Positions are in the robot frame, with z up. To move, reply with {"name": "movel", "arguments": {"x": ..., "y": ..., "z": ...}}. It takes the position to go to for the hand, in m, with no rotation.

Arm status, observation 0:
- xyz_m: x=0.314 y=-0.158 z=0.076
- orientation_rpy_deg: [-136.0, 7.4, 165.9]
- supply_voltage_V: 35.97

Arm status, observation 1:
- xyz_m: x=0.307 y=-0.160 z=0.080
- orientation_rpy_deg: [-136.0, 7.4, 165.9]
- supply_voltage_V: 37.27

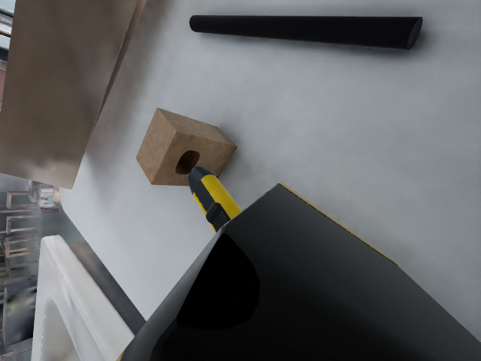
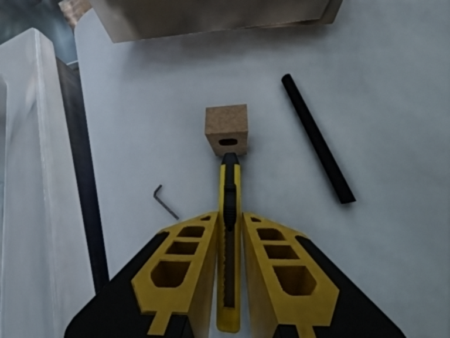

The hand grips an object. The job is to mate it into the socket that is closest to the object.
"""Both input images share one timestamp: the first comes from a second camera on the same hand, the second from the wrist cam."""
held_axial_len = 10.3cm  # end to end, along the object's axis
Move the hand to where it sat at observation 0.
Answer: {"name": "movel", "arguments": {"x": 0.314, "y": -0.158, "z": 0.076}}

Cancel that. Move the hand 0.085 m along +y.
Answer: {"name": "movel", "arguments": {"x": 0.307, "y": -0.075, "z": 0.080}}
